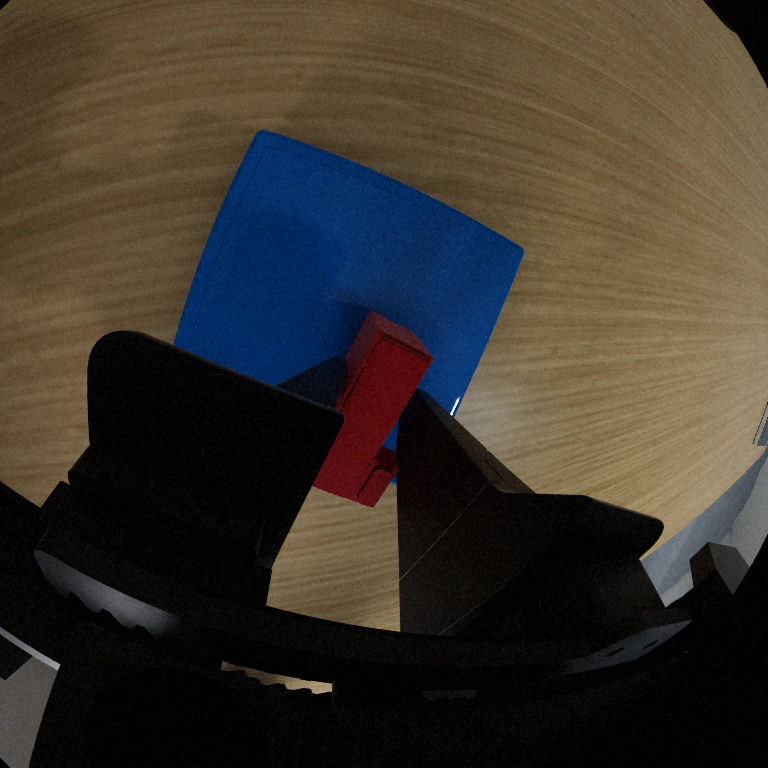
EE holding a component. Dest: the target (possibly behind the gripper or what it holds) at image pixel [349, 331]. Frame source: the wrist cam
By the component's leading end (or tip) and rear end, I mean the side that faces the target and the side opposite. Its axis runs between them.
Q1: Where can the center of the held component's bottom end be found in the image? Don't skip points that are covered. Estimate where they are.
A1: [357, 384]
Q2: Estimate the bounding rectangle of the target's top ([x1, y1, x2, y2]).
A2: [156, 119, 526, 492]
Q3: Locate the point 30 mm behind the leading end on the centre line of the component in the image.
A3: [362, 426]
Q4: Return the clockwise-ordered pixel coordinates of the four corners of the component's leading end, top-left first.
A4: [370, 310], [413, 332], [347, 449], [306, 432]
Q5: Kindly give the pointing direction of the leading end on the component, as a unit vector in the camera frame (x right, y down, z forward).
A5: [-0.11, -0.35, 0.93]
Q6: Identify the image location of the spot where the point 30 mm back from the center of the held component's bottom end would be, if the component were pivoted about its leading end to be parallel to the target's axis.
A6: [386, 422]
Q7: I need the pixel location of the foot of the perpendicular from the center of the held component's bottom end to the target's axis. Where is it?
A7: [353, 334]
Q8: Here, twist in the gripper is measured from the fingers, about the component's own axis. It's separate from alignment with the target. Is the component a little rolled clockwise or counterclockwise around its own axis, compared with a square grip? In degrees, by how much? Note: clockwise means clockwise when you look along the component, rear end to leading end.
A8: Clockwise, 3°
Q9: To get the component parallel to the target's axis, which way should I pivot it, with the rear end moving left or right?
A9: Right
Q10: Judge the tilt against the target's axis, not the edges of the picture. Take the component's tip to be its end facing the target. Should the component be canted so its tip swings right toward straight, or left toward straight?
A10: Left
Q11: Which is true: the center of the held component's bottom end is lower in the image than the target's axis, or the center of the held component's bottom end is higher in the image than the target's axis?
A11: Lower
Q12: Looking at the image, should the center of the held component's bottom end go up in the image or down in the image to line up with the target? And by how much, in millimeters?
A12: Up, 17 mm
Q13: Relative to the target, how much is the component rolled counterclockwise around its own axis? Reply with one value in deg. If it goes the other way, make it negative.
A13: -5
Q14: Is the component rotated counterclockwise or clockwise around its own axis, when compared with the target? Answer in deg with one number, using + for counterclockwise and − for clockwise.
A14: -5
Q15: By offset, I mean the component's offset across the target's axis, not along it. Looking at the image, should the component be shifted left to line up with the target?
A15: Yes
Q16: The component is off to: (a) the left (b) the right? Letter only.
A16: b
